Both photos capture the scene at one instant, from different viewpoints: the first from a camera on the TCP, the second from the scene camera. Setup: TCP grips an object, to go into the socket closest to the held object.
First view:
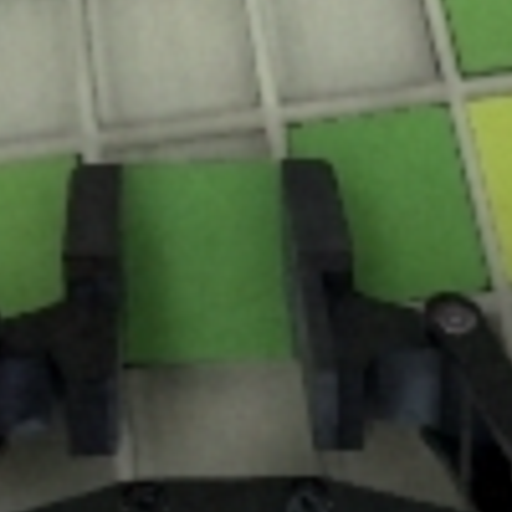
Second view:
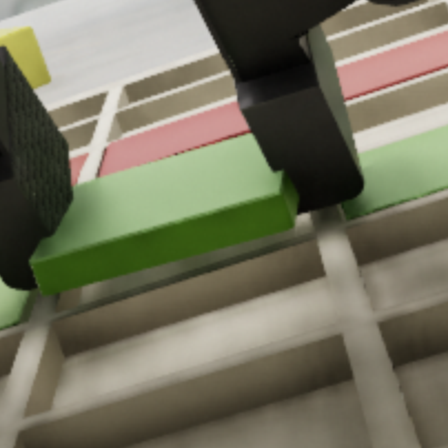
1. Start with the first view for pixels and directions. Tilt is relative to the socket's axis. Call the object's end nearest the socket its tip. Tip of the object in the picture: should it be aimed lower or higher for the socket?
lower
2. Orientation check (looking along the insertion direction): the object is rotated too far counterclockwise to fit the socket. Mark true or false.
False
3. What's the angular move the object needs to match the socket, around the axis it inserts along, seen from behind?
7 degrees counterclockwise
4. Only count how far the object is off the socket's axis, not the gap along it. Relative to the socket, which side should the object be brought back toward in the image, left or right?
Left
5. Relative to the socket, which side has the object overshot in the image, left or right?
Right
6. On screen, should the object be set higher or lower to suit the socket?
higher
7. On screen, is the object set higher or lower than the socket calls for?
lower
